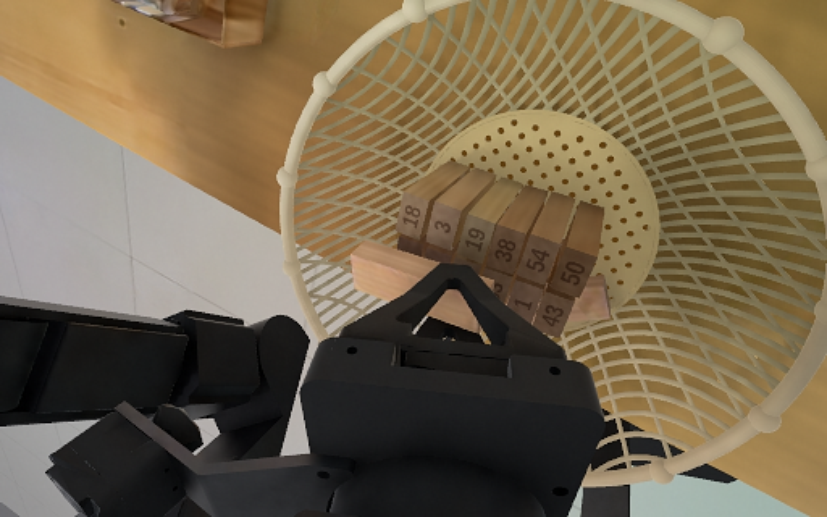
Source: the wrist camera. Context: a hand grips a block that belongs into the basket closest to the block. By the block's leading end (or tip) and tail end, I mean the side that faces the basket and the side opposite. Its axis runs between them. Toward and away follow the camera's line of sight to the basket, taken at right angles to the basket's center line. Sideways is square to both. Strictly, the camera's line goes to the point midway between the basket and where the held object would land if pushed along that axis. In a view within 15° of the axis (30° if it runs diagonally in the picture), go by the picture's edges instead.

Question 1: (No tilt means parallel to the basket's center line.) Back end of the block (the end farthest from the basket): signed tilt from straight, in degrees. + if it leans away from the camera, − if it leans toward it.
10°
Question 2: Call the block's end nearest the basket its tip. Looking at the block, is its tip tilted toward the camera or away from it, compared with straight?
toward
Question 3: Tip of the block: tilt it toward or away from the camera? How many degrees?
Away, 10°
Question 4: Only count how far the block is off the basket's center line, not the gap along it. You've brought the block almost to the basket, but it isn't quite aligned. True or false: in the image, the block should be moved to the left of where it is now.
False
